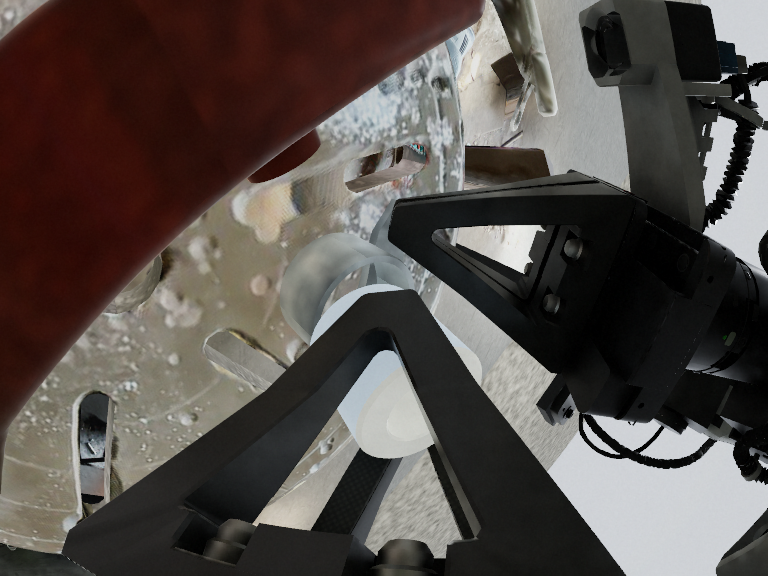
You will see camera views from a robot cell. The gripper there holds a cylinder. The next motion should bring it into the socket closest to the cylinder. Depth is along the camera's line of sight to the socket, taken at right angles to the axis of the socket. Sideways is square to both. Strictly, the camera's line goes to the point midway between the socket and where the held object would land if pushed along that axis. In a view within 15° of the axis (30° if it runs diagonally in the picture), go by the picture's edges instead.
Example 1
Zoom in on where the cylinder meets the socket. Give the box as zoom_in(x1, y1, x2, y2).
zoom_in(240, 210, 500, 470)
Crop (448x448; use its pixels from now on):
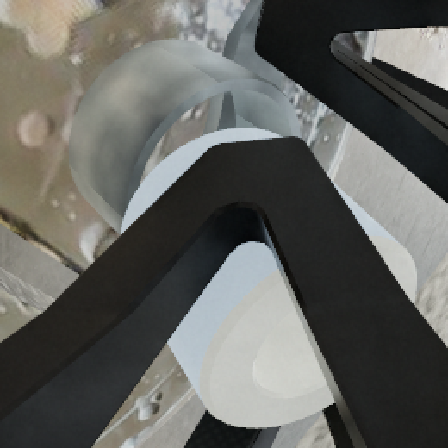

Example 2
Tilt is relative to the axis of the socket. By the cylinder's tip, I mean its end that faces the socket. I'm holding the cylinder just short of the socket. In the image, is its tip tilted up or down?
Up

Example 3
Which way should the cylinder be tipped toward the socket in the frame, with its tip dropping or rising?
dropping

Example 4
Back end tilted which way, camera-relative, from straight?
Toward the camera.

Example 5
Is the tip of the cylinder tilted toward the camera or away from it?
away

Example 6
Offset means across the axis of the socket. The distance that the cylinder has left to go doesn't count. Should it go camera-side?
No.

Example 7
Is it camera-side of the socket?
Yes.

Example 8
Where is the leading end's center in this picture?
(215, 216)

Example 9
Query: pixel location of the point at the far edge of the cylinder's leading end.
(269, 257)

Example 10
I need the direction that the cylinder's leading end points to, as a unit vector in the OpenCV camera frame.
[-0.47, -0.46, 0.76]

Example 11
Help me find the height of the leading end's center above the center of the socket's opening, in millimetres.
9.6 mm

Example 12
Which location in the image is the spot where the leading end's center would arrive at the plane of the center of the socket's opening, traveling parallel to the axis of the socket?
(183, 190)

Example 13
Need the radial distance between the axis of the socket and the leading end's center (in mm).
8.0 mm
